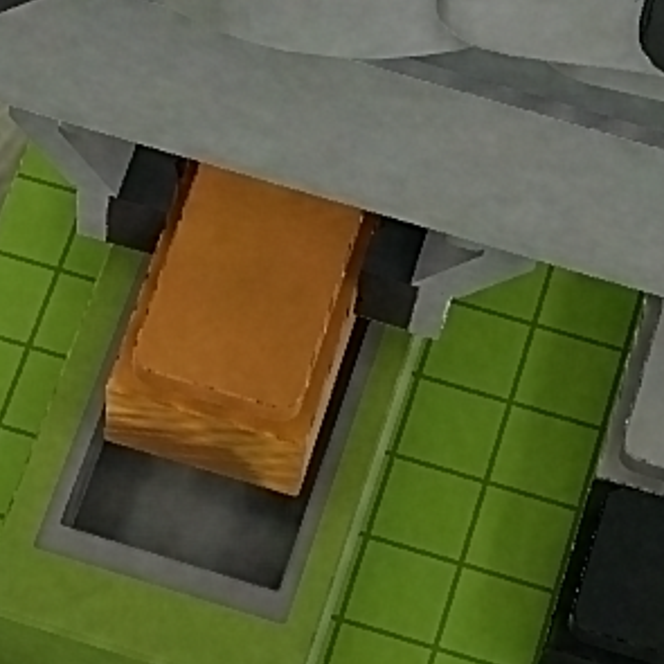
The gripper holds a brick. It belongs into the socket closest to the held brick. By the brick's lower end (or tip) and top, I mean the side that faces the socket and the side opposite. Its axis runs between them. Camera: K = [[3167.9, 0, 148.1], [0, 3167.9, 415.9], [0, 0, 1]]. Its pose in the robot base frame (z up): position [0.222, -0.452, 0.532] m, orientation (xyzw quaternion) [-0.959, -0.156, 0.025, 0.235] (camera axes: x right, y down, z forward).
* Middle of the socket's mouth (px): (233, 376)
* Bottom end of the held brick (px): (258, 297)
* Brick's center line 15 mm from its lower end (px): (263, 253)
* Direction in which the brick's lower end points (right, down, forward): [-0.02, 0.43, 0.90]
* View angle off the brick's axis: 28 deg
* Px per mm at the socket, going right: 6.2
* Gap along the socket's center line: 7.6 mm
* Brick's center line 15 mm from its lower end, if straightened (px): (264, 250)
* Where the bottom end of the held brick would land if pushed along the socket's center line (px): (256, 320)
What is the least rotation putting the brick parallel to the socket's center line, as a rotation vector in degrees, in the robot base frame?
[-2, 0, 0]
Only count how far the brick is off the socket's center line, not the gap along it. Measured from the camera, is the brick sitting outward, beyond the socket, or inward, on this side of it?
Outward
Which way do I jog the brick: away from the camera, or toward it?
toward
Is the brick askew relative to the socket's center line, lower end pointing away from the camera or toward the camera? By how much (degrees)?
2 deg away
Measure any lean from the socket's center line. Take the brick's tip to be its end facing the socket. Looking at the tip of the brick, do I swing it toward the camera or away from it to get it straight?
Toward
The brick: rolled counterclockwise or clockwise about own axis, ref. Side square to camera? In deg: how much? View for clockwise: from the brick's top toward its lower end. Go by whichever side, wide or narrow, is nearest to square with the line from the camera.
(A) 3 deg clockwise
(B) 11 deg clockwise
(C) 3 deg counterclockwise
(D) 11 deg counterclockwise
B
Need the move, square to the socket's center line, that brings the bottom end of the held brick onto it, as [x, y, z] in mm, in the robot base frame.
[-0.4, -11.1, 0.0]
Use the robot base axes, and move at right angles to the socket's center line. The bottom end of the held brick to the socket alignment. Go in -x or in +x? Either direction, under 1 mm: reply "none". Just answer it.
none
